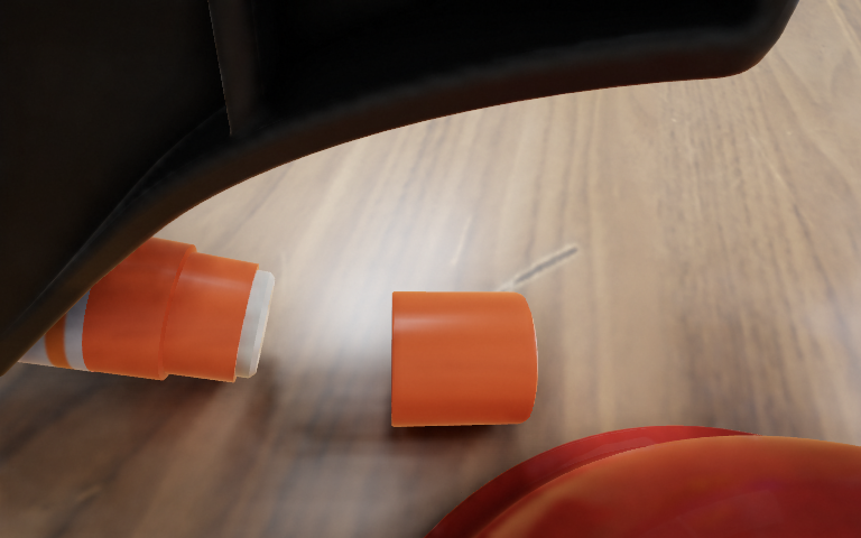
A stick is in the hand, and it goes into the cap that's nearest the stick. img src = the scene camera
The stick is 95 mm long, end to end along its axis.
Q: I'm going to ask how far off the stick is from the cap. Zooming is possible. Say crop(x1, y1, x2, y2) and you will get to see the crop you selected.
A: crop(30, 8, 560, 538)
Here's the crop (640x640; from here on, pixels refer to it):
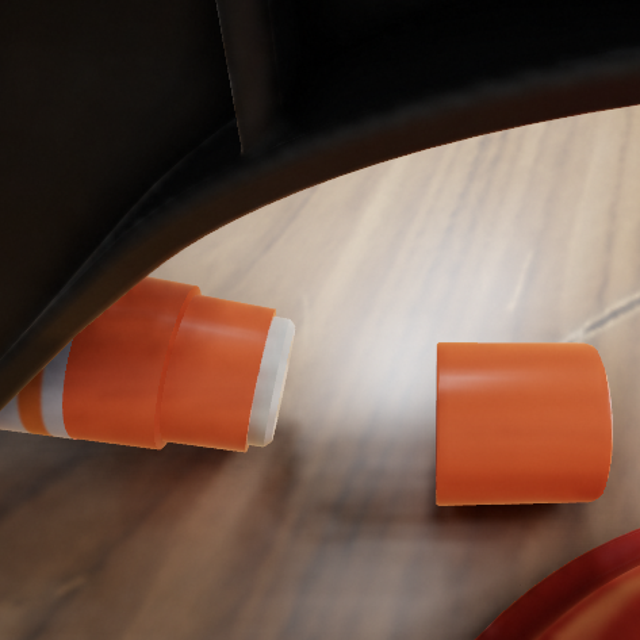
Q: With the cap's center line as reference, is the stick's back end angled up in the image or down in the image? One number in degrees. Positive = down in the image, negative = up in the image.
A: -9
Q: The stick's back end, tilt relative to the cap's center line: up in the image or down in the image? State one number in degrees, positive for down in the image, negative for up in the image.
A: -9
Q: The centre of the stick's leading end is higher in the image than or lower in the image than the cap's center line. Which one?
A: Higher
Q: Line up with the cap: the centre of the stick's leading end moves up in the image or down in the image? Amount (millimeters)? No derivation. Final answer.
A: Down, 6.5 mm
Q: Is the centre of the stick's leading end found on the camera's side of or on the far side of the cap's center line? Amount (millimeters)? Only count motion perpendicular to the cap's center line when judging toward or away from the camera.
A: Can't tell exactly from this view: somewhere between 3.0 mm to the camera's side and 27.0 mm to the far side. I'd look again from closer, or from another side.
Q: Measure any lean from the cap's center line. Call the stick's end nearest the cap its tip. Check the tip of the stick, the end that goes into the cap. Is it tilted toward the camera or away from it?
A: Away from it
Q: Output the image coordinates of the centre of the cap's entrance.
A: (436, 422)
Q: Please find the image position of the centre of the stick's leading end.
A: (283, 383)
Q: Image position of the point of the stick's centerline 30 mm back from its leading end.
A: (81, 350)
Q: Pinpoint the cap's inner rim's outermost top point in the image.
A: (436, 349)
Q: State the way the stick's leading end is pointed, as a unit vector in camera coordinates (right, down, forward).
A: [0.95, 0.19, 0.25]
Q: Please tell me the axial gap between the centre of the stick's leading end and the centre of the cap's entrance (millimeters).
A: 24.8 mm
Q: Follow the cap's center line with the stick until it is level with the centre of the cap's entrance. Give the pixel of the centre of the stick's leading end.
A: (436, 382)
